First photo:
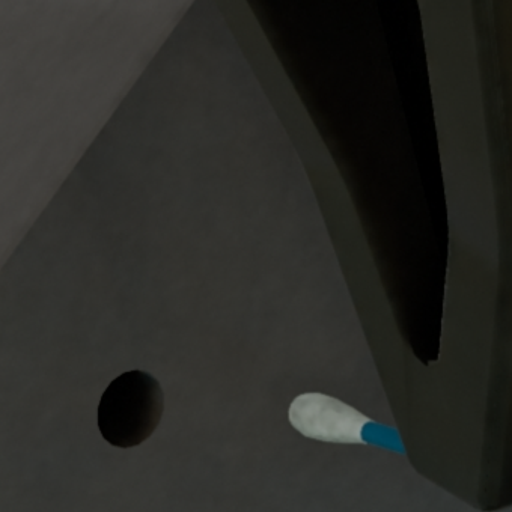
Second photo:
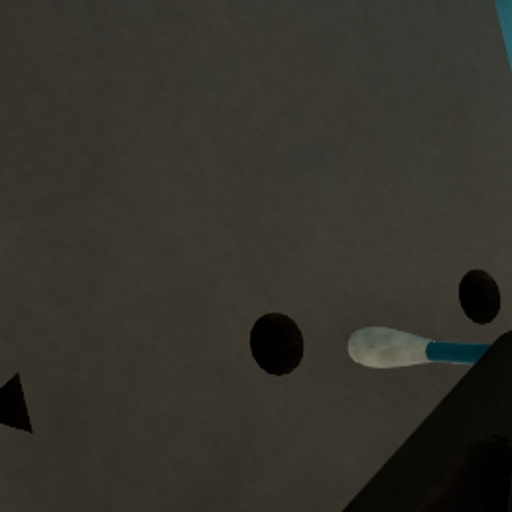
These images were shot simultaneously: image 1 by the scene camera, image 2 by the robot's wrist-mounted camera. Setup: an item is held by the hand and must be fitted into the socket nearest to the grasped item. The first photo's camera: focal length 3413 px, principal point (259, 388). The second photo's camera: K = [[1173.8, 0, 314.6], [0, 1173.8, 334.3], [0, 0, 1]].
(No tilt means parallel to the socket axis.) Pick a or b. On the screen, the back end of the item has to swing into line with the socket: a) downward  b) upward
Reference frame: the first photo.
a
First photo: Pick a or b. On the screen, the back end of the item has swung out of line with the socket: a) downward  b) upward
b
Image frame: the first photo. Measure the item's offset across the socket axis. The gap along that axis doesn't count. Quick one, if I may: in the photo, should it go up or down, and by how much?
Down, 7.4 mm
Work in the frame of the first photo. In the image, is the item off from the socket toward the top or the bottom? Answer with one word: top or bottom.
top
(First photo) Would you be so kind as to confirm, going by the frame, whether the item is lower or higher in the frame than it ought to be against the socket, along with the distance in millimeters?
Higher, 7.4 mm
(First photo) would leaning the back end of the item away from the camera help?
yes
